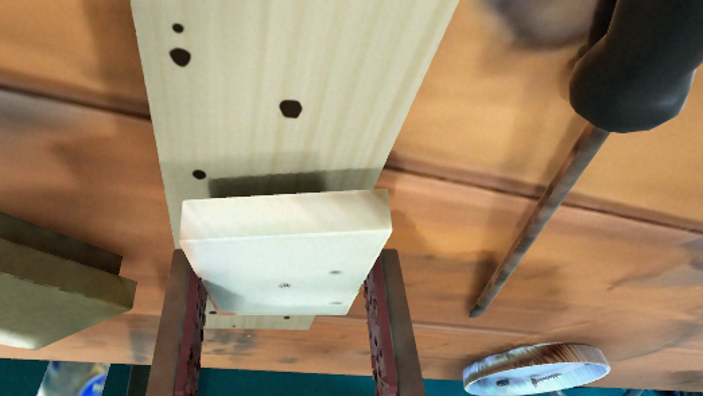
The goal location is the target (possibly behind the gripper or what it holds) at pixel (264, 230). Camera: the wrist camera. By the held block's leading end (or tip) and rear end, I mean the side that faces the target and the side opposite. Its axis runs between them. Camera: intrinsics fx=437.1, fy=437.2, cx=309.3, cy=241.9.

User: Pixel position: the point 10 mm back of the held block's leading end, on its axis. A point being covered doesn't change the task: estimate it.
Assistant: (283, 281)
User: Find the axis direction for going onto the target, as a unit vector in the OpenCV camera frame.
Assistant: [-0.04, -0.85, 0.52]
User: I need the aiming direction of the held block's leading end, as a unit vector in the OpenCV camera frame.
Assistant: [-0.03, -0.92, 0.39]
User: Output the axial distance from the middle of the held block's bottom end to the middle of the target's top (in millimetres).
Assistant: 8
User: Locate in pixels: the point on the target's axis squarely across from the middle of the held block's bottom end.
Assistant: (264, 251)
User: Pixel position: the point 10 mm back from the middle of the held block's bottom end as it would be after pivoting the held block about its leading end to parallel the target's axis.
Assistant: (283, 280)
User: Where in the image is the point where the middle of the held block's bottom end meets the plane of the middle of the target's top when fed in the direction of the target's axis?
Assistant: (282, 230)
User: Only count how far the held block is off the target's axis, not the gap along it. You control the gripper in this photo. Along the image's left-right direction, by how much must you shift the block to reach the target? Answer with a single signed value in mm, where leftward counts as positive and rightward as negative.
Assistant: +6 mm
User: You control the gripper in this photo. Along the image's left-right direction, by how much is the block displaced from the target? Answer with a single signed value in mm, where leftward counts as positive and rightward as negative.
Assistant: -6 mm
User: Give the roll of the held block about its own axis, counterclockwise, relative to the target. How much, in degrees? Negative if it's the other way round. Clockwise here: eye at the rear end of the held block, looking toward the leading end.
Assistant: +6
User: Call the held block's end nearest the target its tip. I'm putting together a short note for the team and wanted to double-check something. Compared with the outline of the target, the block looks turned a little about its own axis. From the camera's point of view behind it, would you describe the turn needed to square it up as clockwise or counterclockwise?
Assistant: Clockwise
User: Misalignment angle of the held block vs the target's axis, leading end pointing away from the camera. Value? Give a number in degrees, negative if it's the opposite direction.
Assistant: -8
